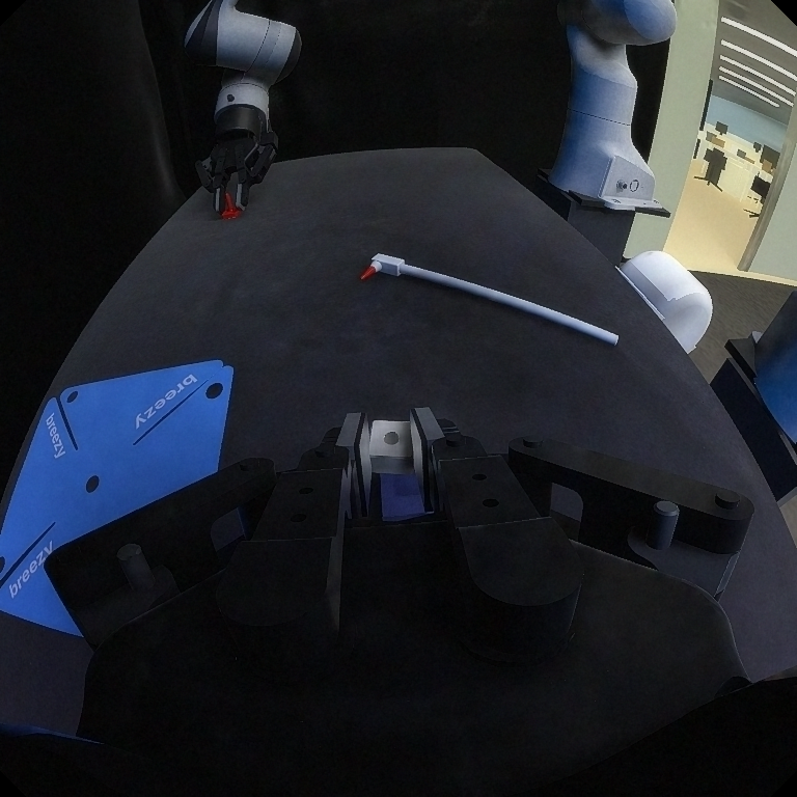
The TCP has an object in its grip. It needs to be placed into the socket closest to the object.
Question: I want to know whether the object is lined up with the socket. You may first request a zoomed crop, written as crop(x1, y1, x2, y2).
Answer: crop(310, 430, 460, 580)
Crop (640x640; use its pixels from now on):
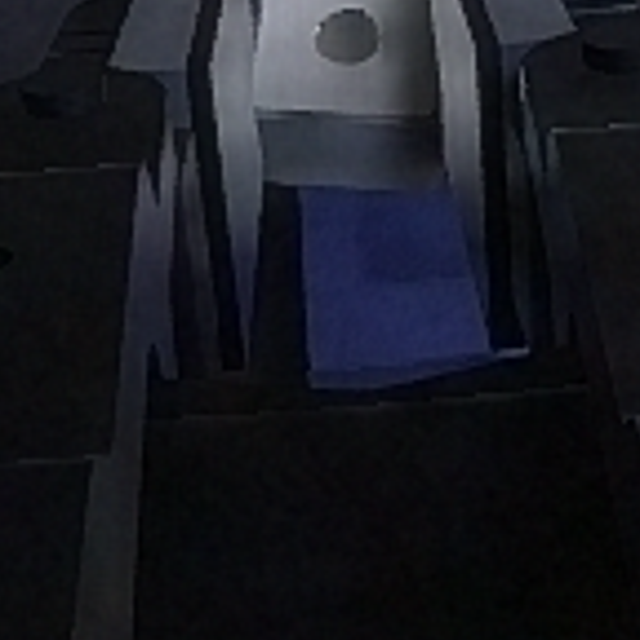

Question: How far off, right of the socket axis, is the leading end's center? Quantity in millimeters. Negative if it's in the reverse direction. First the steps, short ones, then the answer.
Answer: Leading end at (356,112), socket at (436,205)
Gap along the axis ≈ 27.4 mm
Pushed straight in, it lands at (366,245)
Its miss has a component of 71.8 px left
Scale that way ≈ 9.47 px/mm
Offset = 71.8 / 9.47 = 7.6 mm
Final answer: -7.6

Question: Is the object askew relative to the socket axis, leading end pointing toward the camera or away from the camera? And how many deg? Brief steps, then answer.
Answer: If it were straight, the object would be seen about 31° from end-on
It's seen about 33° from end-on
Its tail end leans 33 - 31 = 2° away from the camera, so its leading end points toward the camera
Final answer: Toward, 2°

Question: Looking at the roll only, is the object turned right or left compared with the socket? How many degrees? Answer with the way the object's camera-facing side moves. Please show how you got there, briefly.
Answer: Across its leading end, its midline runs from (265,107) to (447,116)
Matched to the socket, that would run from (265,119) to (447,103)
So it's rolled about 9° left
Final answer: Left, 9°

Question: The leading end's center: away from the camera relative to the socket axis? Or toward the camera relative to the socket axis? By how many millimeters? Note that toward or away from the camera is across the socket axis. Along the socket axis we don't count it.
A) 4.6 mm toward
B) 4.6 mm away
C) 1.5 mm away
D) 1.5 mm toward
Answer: A

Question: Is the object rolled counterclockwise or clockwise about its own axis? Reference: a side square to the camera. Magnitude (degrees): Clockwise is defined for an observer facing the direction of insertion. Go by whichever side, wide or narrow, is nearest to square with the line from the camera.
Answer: Clockwise, 10°

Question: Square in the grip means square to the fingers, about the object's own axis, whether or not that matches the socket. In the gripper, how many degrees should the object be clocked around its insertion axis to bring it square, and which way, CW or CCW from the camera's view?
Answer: 9° CCW

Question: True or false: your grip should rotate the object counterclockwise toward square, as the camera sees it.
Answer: True

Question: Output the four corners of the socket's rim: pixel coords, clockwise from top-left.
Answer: (349,142), (508,129), (528,270), (361,284)

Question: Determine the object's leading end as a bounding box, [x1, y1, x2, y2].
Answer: [253, 33, 453, 195]

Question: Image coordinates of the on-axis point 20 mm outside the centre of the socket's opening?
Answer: (437,108)

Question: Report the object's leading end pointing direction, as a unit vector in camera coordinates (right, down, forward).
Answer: [0.04, 0.66, 0.75]
